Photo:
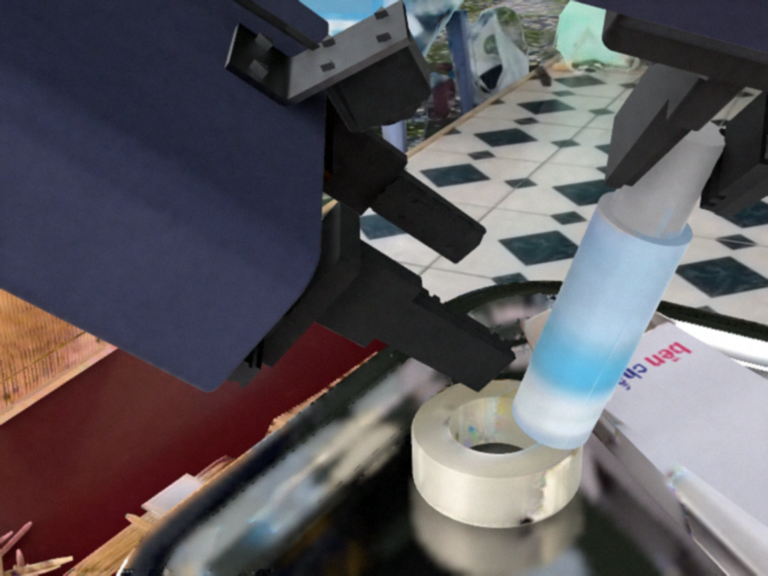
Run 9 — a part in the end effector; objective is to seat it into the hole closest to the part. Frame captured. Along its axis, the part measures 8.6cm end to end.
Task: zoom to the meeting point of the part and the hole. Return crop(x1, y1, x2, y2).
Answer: crop(290, 136, 730, 576)
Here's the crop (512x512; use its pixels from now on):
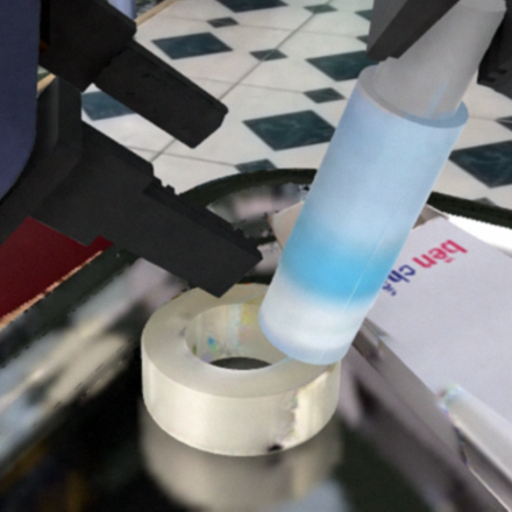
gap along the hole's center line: 9.5 mm
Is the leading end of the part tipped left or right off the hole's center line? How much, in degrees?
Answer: left, 17 degrees
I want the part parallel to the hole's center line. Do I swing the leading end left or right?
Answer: right
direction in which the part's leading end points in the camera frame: [-0.23, 0.79, 0.57]
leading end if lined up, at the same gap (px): (241, 301)
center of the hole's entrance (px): (240, 335)
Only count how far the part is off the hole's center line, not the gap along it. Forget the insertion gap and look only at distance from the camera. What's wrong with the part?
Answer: Too close to the camera.
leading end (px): (303, 329)
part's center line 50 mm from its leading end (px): (387, 149)
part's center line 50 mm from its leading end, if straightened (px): (313, 123)
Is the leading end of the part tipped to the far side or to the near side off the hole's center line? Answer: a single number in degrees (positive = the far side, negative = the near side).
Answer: 7
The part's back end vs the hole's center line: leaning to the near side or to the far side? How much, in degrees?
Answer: near side, 7 degrees
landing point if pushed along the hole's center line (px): (301, 364)
